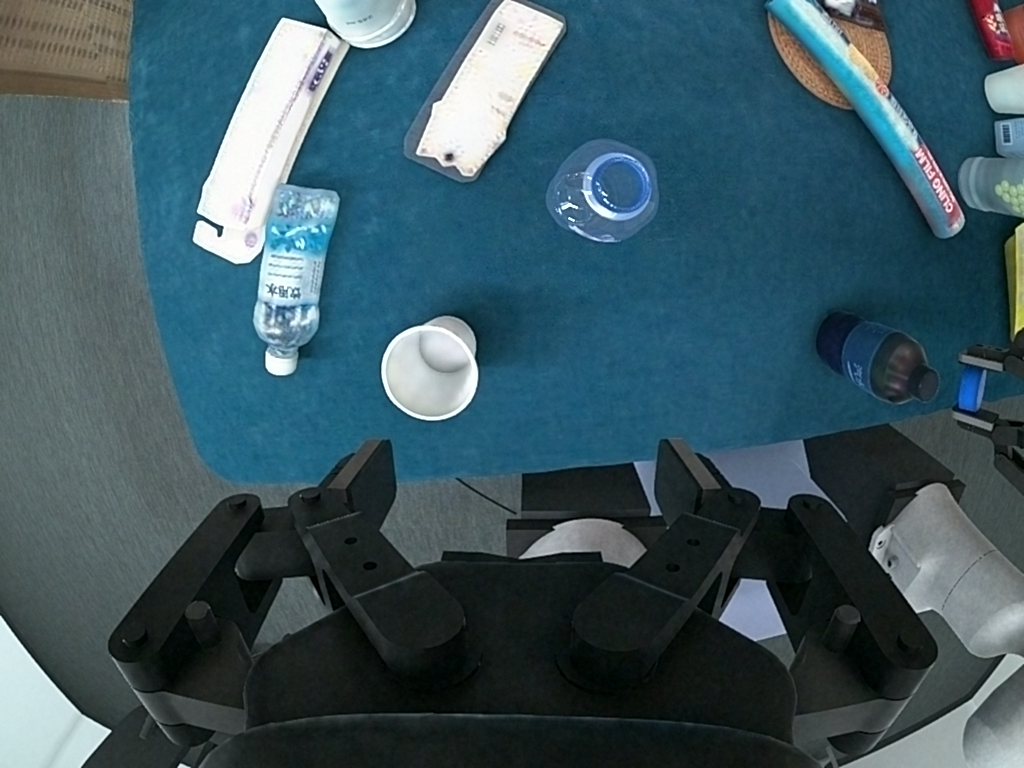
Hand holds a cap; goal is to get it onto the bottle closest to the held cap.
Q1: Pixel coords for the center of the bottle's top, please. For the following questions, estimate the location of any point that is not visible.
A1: (930, 386)
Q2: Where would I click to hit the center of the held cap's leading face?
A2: (964, 384)
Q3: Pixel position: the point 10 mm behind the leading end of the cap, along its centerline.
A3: (976, 387)
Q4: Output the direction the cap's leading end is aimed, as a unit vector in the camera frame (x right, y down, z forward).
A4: [-0.38, -0.21, 0.90]
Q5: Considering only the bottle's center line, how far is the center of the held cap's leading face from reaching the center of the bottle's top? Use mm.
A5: 36 mm
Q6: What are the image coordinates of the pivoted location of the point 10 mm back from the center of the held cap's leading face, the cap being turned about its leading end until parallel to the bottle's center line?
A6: (973, 389)
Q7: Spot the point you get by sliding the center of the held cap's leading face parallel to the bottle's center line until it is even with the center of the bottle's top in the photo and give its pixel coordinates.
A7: (934, 368)
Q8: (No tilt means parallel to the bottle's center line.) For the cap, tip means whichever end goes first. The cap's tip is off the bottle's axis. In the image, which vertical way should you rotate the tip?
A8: Up
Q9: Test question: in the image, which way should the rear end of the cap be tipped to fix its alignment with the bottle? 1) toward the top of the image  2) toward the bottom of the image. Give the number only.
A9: 2
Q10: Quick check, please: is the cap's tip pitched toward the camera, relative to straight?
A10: Yes
